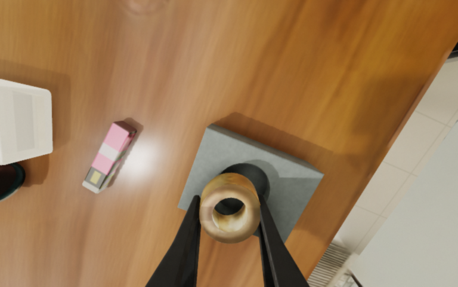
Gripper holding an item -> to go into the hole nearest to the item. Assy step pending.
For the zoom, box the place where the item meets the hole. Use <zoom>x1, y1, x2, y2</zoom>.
<zoom>140, 110, 290, 260</zoom>
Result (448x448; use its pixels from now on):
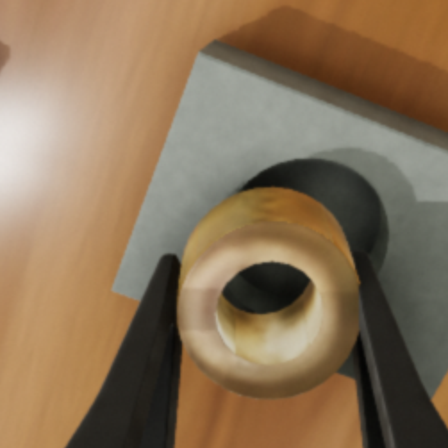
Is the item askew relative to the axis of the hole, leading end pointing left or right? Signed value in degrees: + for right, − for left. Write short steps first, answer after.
Leading end at (263, 270)
10 mm back along its center line: (262, 294)
If it were straight, that would be at (262, 293)
The difference has a component of 0.6 px right
At about 4.22 px/mm, that's 0.6 / 4.22 = 0.1 mm
Its rear end leans asin(0.1 / 10) = 1° that way, so its leading end points left
Answer: -1
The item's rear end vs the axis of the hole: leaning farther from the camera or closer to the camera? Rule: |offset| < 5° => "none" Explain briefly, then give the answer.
Leading end at (263, 270)
10 mm back along its center line: (262, 294)
If it were straight, that would be at (262, 293)
The difference has a component of 0.3 px farther from the camera
At about 3.74 px/mm, that's 0.3 / 3.74 = 0.1 mm
Its rear end leans asin(0.1 / 10) = 1° that way, so its leading end points closer to the camera
Answer: none
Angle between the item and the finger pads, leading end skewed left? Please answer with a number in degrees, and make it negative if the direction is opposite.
0
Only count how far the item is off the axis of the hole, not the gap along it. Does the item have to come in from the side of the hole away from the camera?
Yes
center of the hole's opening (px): (301, 243)
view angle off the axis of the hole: 29°
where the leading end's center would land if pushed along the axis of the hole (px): (264, 254)
